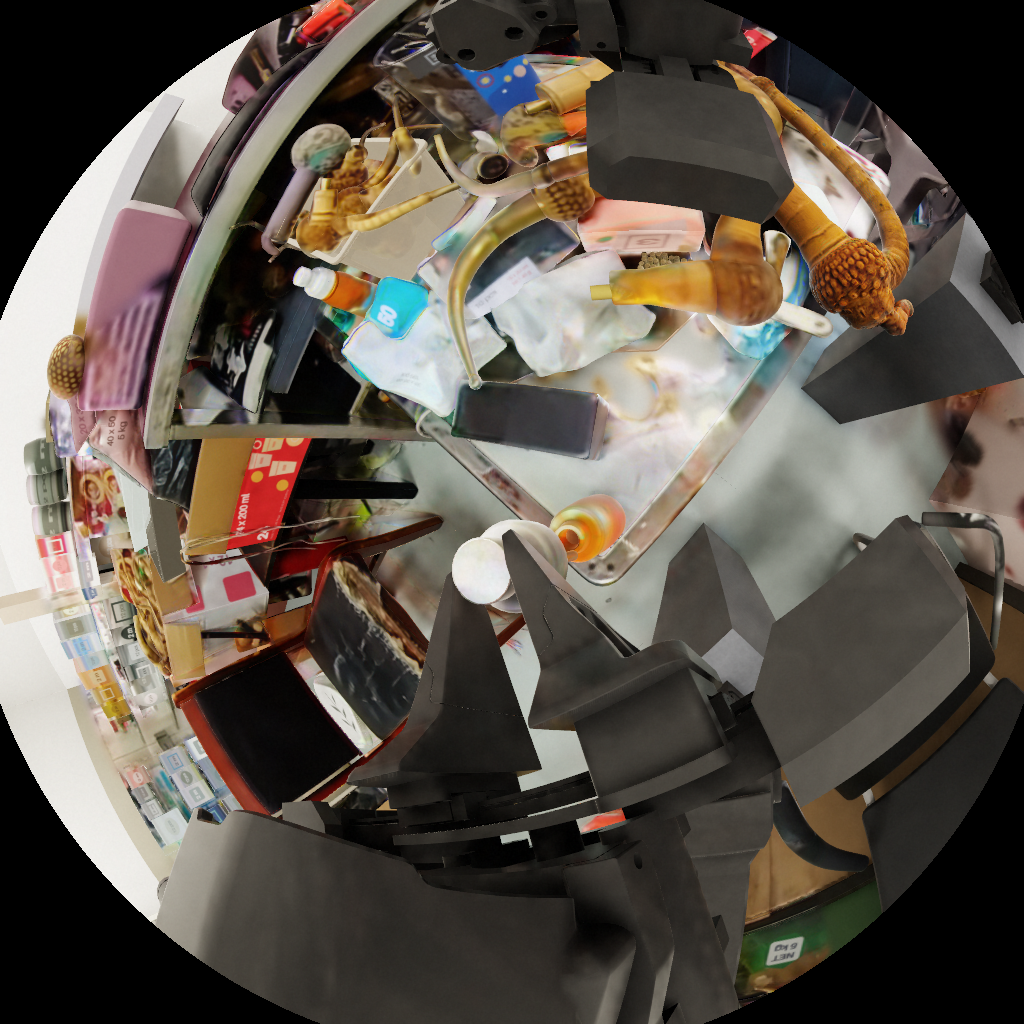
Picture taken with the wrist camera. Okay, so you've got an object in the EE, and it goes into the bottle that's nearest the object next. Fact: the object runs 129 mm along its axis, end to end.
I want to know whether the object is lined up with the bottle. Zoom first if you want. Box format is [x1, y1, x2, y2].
[510, 510, 610, 610]
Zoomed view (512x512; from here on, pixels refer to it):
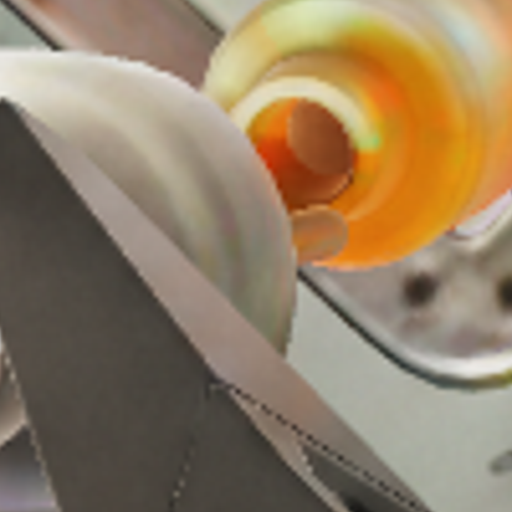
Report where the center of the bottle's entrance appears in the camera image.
[297, 153]
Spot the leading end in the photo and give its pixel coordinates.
[324, 232]
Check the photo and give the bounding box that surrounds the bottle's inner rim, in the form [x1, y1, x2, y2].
[243, 98, 352, 208]
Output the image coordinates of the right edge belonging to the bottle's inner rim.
[352, 158]
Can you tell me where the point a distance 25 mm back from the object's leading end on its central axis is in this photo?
[270, 241]
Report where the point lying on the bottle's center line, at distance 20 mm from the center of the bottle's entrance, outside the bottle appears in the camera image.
[246, 185]
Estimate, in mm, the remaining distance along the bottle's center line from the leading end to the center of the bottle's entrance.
4.3 mm
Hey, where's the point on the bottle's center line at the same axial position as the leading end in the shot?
[287, 159]
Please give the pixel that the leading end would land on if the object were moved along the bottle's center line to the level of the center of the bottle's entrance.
[334, 225]
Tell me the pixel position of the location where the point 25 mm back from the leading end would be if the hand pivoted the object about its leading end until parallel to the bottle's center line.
[261, 282]
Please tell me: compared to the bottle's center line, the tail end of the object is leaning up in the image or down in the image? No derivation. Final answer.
up
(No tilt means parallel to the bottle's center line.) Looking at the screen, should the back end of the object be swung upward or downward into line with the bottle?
downward
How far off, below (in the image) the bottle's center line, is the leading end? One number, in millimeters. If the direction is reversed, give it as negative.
9.0
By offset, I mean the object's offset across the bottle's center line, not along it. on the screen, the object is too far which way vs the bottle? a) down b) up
a
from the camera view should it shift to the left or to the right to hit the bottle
to the left
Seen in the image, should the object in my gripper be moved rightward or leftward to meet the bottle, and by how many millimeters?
Leftward, 5.2 mm
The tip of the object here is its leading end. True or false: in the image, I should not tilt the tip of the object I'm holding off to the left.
True
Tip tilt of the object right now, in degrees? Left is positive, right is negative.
+2°
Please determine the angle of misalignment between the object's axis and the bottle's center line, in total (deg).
11°
